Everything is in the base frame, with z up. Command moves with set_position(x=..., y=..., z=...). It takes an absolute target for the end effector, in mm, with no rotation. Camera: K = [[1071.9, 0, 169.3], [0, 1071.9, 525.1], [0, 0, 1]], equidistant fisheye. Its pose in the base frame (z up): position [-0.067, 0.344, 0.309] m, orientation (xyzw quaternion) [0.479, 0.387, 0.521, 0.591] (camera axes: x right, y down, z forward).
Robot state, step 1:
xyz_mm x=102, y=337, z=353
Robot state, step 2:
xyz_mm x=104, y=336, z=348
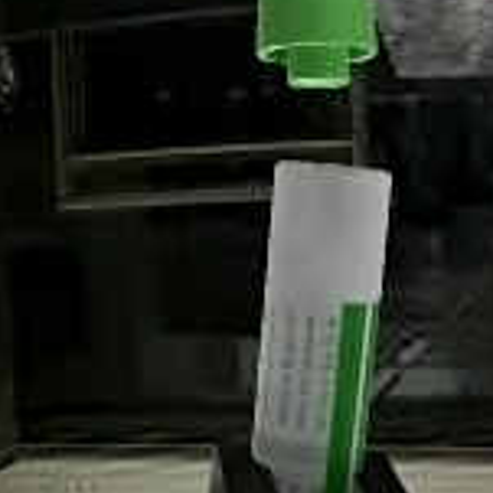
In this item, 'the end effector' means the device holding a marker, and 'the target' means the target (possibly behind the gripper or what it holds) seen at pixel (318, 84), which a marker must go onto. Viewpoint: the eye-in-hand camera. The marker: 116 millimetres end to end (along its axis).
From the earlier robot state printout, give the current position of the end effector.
x=104, y=336, z=348
